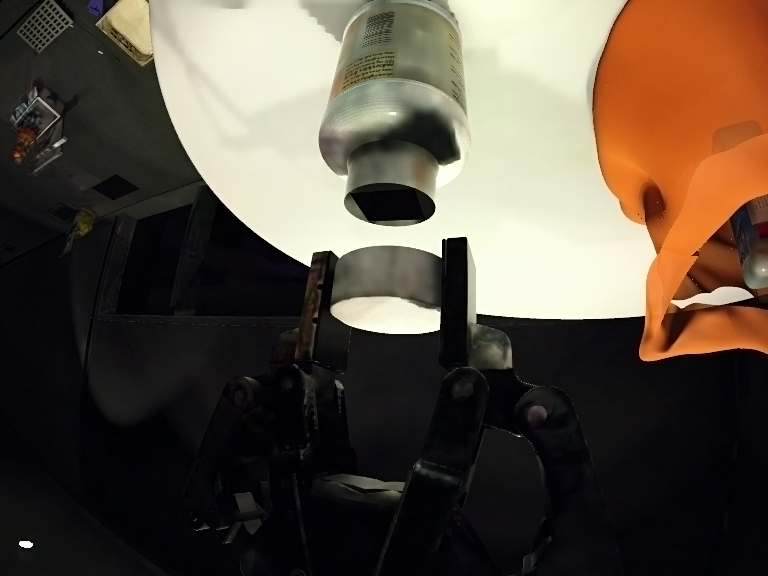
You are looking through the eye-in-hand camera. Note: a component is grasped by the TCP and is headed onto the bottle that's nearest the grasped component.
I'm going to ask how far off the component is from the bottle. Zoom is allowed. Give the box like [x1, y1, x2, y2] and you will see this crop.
[280, 140, 500, 360]
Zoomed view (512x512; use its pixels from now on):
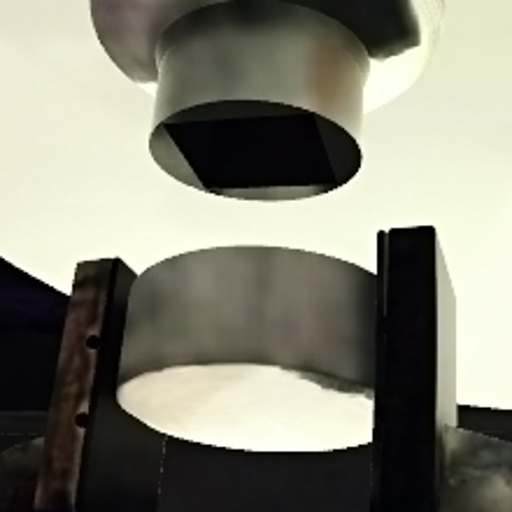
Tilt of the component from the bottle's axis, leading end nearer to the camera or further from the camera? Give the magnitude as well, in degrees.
Further, 6°
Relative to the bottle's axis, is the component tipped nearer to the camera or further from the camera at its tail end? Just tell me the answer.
Nearer
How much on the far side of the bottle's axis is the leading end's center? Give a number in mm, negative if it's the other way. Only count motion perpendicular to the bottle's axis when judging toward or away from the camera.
6.0
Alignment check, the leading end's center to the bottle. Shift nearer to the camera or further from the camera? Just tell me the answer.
Nearer
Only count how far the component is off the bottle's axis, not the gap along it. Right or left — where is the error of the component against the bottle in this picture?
Right
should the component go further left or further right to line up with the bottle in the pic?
further left
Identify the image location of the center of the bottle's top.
(254, 156)
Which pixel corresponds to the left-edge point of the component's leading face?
(130, 301)
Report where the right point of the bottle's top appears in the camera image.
(362, 165)
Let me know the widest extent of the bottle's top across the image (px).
213 px
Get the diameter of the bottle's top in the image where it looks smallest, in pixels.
100 px
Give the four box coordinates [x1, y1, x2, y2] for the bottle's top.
[149, 100, 361, 201]
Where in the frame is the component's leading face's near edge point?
(274, 246)
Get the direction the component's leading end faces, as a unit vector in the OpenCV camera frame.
[0.08, -0.93, 0.37]
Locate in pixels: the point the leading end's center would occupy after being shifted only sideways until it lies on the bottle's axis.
(243, 296)
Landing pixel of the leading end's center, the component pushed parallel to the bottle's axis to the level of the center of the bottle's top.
(277, 176)
